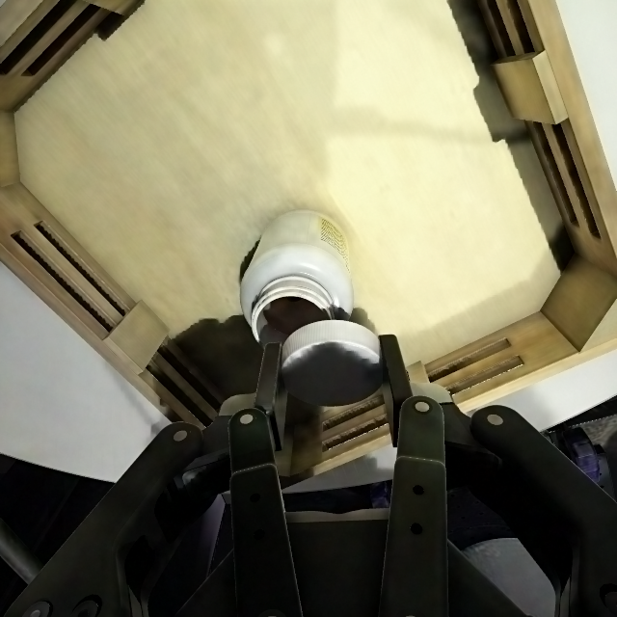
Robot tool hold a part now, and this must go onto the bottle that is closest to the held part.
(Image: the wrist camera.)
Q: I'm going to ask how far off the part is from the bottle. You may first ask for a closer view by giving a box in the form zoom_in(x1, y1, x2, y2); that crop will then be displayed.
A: zoom_in(190, 170, 500, 480)
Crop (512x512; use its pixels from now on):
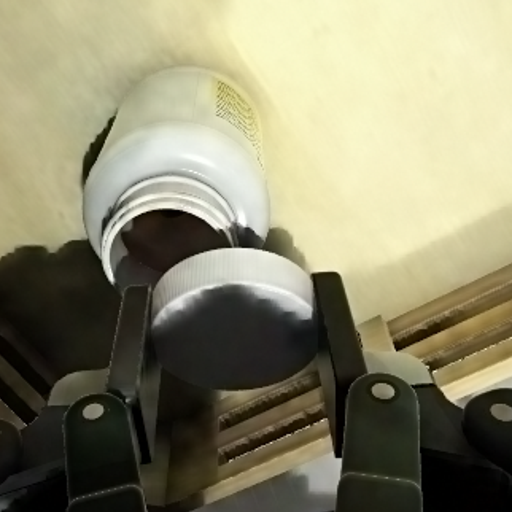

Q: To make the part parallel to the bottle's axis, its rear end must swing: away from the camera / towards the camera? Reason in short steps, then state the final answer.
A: If it were straight, the part would be seen about 35° from end-on
It's seen about 50° from end-on
Its rear end leans 50 - 35 = 15° away from the camera, so its leading end points towards the camera
Answer: Towards

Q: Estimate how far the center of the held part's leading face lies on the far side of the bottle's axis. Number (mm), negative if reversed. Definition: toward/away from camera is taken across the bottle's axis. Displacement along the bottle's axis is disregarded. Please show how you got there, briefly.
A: Leading end at (234, 306), bottle at (168, 262)
Gap along the axis ≈ 16.4 mm
Pushed straight on, it lands at (233, 271)
Its miss has a component of 3.9 px away from the camera
Scale that way ≈ 3.21 px/mm
Offset = 3.9 / 3.21 = 1.2 mm
Answer: 1.2
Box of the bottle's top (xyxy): [102, 203, 234, 316]
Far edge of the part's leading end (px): (226, 356)
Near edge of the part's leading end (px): (242, 247)
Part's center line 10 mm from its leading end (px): (235, 339)
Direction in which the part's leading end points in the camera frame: [0.00, -0.68, 0.73]
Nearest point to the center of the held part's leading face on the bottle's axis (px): (163, 297)
